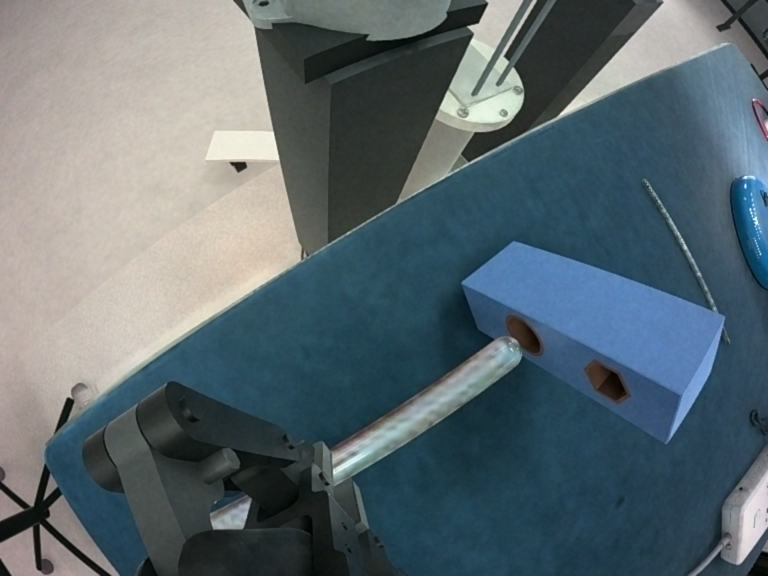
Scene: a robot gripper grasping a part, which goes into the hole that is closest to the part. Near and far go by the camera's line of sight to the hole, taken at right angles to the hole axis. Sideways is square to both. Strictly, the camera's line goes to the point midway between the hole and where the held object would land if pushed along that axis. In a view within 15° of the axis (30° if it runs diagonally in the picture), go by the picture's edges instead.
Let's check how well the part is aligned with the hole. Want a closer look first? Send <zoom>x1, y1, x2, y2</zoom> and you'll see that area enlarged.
<zoom>420, 290, 570, 440</zoom>
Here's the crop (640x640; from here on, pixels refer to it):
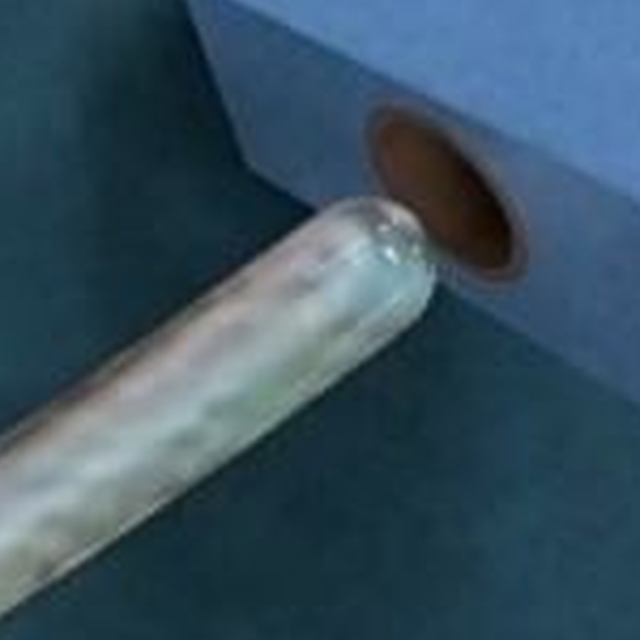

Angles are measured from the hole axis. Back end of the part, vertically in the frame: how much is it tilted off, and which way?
5°, up

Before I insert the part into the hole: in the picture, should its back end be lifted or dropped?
Dropped

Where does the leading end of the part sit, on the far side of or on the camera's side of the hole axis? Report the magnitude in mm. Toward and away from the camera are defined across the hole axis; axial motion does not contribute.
3.0 mm to the camera's side

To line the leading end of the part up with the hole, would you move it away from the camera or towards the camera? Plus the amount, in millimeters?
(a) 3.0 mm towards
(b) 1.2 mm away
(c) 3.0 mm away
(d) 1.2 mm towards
c

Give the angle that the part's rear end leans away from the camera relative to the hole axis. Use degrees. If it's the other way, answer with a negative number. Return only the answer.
5

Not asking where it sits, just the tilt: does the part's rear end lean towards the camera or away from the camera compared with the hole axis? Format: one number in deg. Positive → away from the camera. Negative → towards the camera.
5

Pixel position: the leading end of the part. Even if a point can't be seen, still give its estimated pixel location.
(417, 228)

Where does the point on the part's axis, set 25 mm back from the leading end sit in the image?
(232, 366)

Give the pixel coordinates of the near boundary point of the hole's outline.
(474, 166)

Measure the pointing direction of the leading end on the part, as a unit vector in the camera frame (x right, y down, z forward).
[0.84, -0.53, 0.12]

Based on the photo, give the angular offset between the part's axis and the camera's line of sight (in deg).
71

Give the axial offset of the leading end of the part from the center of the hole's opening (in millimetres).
6.2

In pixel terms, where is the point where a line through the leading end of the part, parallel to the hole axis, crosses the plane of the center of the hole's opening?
(456, 192)
